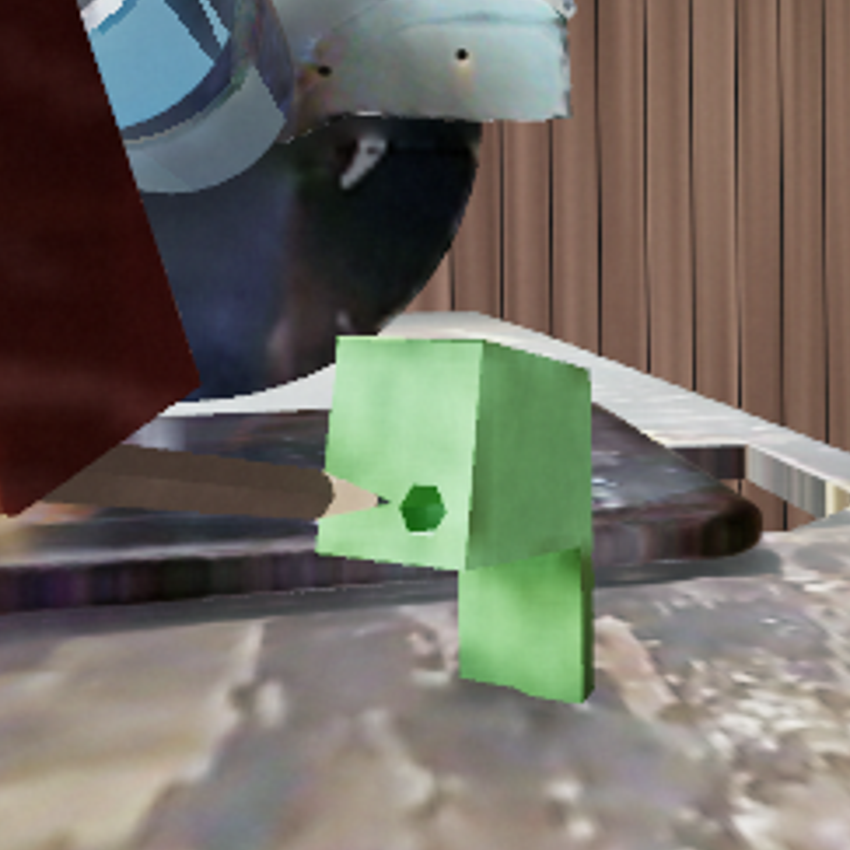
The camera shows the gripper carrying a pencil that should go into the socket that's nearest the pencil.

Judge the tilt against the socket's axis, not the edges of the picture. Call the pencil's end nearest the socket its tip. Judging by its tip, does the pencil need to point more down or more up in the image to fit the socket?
up
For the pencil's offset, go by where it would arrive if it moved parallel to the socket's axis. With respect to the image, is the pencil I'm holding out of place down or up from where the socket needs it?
up
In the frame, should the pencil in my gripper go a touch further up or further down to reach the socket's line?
down
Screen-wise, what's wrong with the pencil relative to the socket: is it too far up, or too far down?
It's too far up on the screen.
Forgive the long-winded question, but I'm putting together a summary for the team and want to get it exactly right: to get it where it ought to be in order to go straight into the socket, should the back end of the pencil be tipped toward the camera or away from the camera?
Toward
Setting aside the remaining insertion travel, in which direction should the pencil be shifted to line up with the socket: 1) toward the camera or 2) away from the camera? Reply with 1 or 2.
1
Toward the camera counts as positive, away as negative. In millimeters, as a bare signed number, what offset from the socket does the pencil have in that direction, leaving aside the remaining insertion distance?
-2.2
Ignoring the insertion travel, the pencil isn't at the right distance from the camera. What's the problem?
It's too far from the camera.
